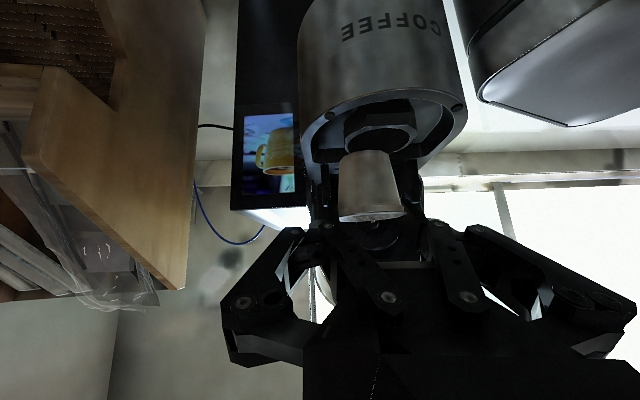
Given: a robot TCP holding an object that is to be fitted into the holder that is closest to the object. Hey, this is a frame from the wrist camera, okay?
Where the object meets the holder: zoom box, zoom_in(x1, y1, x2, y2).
zoom_in(260, 80, 440, 260)
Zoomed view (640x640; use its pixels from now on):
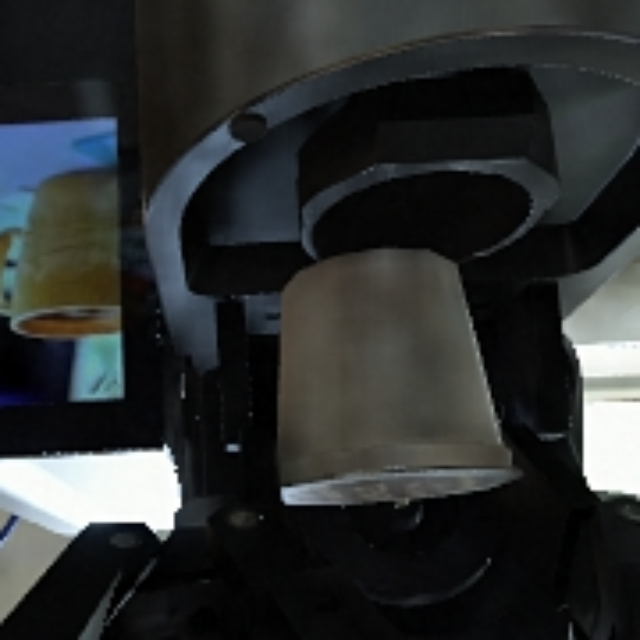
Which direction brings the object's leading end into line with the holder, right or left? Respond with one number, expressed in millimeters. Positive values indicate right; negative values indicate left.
11.7
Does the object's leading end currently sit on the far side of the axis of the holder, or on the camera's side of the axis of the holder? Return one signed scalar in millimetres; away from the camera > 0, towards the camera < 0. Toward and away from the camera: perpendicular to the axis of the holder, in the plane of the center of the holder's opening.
-3.4
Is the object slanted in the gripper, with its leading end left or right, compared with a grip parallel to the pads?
left
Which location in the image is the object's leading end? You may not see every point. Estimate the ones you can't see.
(368, 282)
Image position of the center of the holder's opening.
(418, 225)
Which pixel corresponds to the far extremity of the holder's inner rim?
(420, 267)
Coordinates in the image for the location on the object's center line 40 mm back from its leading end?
(388, 468)
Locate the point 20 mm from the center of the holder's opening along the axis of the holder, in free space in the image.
(429, 311)
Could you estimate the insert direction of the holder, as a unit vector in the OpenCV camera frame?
[-0.06, -0.97, 0.23]
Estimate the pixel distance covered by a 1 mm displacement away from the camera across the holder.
2.1
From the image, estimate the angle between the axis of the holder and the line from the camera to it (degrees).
64.1°
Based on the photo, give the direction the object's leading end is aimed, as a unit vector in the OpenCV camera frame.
[-0.06, -0.98, 0.20]
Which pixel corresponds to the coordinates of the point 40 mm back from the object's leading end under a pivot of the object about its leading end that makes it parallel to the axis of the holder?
(388, 467)
